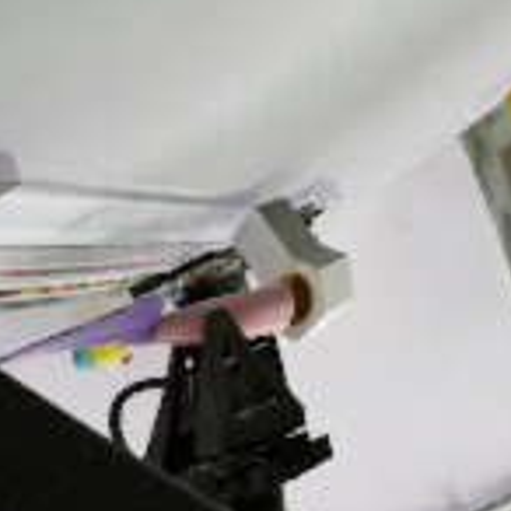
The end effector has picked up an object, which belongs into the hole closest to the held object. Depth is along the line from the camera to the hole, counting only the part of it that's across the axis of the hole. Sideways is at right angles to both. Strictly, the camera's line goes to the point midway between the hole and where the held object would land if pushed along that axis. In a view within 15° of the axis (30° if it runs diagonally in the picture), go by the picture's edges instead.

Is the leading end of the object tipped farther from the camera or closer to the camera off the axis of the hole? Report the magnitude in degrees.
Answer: 8.7° closer

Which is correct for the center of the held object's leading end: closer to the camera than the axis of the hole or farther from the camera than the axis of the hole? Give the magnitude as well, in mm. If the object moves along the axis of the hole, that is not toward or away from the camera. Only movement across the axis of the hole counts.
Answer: Can't tell exactly from this view: somewhere between 7 mm closer and 4 mm farther. A closer look or another angle would help.

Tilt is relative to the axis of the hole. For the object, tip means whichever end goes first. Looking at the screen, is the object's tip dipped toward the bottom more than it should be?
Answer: Yes
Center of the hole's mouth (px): [292, 299]
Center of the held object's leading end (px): [279, 306]
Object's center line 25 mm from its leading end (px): [250, 314]
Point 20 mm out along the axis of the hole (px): [275, 308]

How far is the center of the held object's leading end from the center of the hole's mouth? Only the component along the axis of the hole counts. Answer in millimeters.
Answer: Hard to tell at this size: about 0 to 46 mm. A closer look would settle it.
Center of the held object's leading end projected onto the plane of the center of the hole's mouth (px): [292, 299]
